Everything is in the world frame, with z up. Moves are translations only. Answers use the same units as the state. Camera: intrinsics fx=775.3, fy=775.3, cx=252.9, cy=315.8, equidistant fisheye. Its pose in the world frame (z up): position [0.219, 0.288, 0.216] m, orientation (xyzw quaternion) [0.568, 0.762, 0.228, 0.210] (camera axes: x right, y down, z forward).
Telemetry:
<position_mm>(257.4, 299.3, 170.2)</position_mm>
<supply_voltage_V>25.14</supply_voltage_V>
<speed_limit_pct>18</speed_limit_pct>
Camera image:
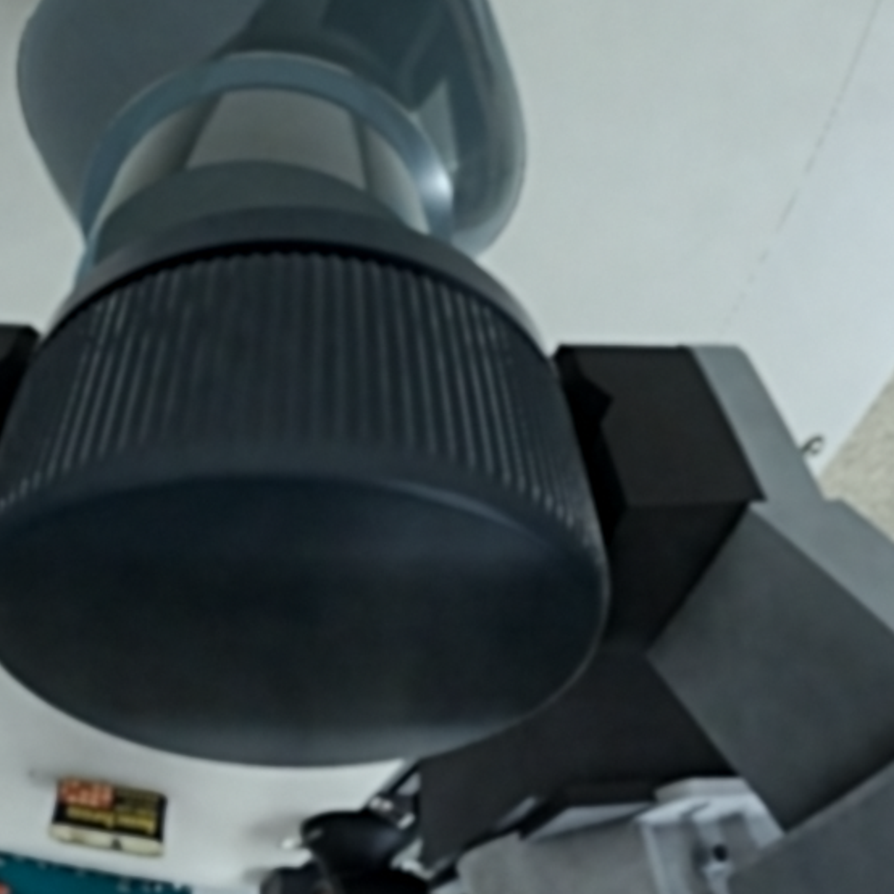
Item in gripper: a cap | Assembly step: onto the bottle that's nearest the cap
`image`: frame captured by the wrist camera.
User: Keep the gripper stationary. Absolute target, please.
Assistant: (257.4, 299.3, 170.2)
